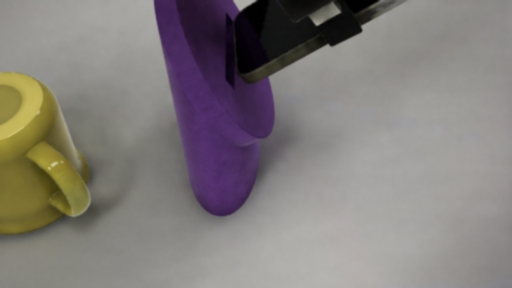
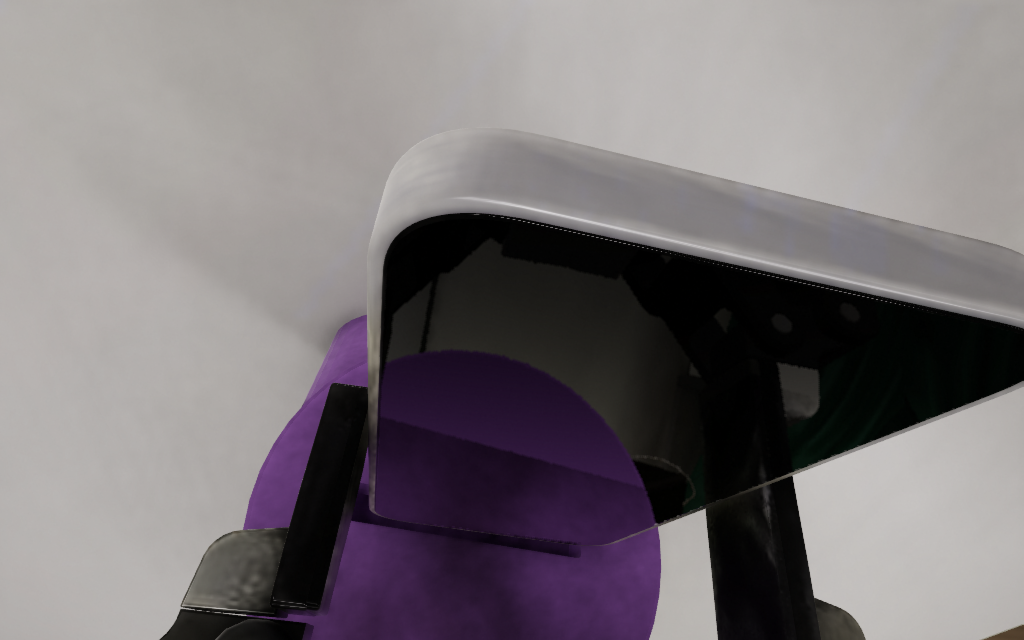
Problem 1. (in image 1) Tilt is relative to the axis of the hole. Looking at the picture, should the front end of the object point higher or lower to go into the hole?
higher

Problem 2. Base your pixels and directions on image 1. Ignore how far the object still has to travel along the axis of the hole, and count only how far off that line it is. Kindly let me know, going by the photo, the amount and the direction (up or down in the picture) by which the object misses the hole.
Down, 3.2 mm

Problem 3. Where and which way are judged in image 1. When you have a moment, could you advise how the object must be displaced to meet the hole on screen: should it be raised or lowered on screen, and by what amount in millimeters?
Raised, 3.2 mm

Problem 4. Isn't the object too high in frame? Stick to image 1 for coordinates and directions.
No

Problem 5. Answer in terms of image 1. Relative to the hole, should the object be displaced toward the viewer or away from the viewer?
Away from the viewer
